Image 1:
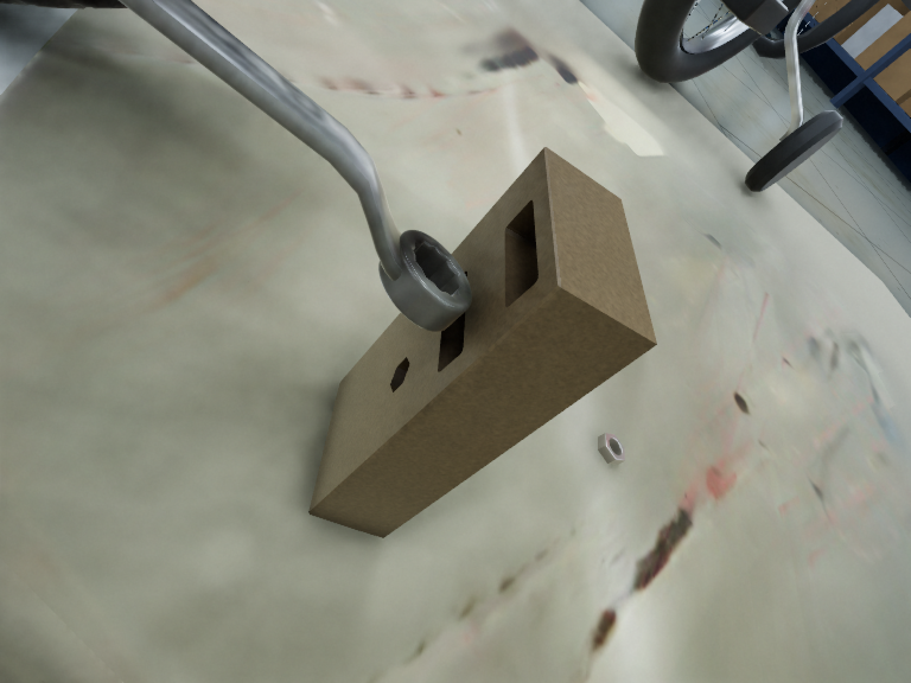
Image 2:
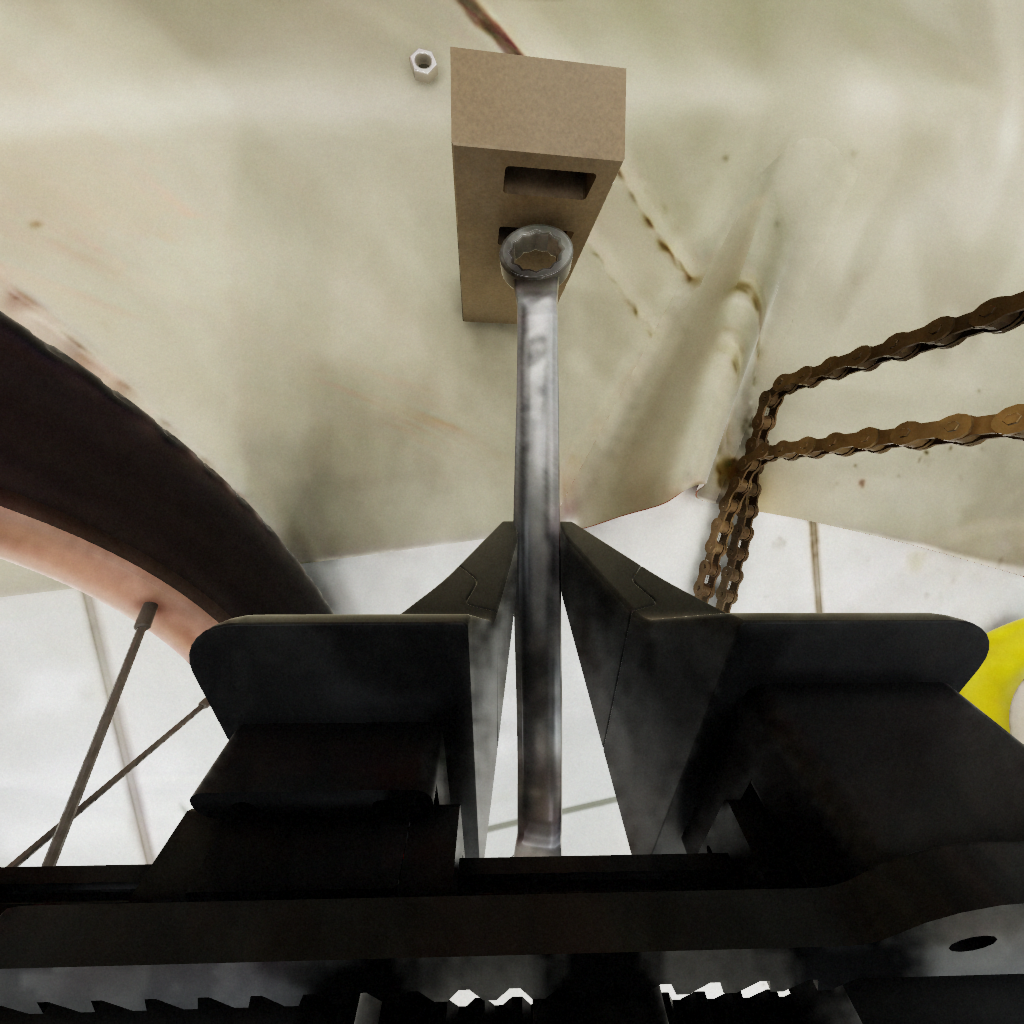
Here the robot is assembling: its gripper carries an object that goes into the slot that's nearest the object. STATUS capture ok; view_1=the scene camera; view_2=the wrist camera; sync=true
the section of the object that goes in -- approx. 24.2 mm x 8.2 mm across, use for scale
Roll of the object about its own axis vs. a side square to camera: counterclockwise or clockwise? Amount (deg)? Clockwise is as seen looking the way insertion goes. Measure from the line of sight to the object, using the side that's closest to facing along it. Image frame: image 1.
clockwise, 24 deg

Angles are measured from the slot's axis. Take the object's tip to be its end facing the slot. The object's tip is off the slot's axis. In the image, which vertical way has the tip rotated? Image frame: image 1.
Down

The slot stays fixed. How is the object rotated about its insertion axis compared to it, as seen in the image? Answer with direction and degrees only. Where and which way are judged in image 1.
counterclockwise 11 degrees

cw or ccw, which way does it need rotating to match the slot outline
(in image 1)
cw

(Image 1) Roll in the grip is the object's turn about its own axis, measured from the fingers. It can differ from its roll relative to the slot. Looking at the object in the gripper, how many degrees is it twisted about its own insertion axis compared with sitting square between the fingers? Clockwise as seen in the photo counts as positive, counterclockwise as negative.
-6°

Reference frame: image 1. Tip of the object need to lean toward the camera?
Yes

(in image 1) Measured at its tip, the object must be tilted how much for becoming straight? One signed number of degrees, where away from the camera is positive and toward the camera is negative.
-4°
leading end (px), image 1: (460, 304)
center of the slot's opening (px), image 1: (453, 319)
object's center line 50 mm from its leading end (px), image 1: (251, 152)
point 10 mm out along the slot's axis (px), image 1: (413, 299)
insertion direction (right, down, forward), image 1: [0.83, 0.42, 0.38]
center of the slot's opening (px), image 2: (535, 238)
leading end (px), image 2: (535, 232)
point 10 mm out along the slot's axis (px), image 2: (534, 268)
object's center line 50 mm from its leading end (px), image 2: (535, 376)
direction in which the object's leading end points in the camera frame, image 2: [0.00, -1.00, 0.08]
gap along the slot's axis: 0.9 mm
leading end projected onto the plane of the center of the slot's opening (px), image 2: (535, 229)
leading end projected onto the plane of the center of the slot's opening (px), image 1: (464, 306)
